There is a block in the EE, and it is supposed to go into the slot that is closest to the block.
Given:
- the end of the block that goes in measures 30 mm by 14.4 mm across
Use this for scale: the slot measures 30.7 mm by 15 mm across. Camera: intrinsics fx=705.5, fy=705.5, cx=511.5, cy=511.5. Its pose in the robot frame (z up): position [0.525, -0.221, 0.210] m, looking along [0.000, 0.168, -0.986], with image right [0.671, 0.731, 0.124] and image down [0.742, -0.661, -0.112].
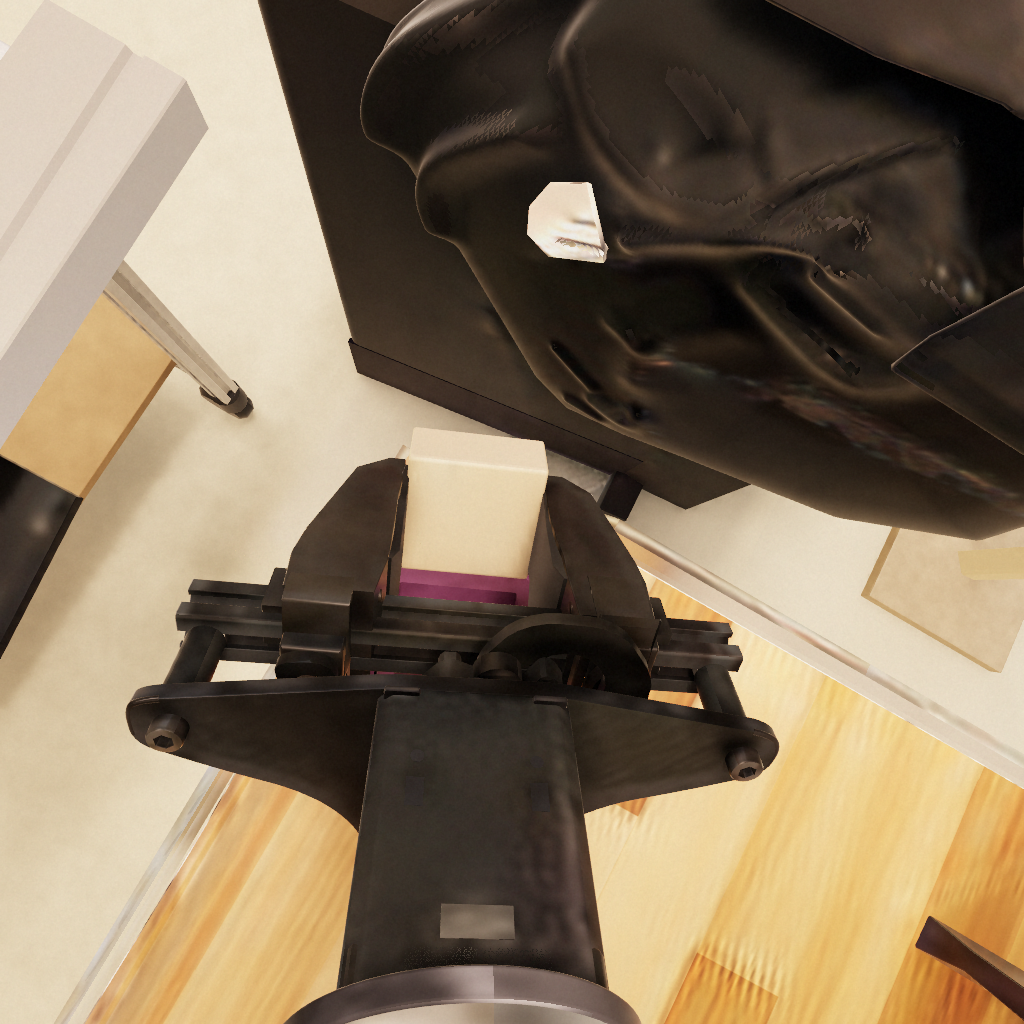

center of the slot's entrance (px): (458, 604)
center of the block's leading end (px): (464, 557)
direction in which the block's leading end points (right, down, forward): [-0.15, 0.82, 0.55]
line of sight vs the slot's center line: 54°
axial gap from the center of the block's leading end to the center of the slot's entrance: 14 mm
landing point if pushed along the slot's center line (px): (458, 603)
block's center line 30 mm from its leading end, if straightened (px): (480, 443)
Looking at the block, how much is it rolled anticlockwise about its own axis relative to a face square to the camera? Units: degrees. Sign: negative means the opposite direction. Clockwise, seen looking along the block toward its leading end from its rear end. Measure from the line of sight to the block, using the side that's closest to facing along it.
4
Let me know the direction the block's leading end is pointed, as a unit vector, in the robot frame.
[0.51, -0.56, -0.66]
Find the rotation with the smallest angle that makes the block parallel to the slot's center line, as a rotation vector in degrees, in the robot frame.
[-5, -4, 0]
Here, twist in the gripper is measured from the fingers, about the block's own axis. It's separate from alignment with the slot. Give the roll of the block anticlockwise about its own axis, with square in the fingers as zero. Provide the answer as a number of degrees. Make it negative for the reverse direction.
0
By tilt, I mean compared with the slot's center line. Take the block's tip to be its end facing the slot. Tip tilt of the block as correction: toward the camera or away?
As correction, the tip should be tilted 6° toward the camera.
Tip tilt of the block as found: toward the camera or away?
As found, the tip is tilted 6° away from the camera.
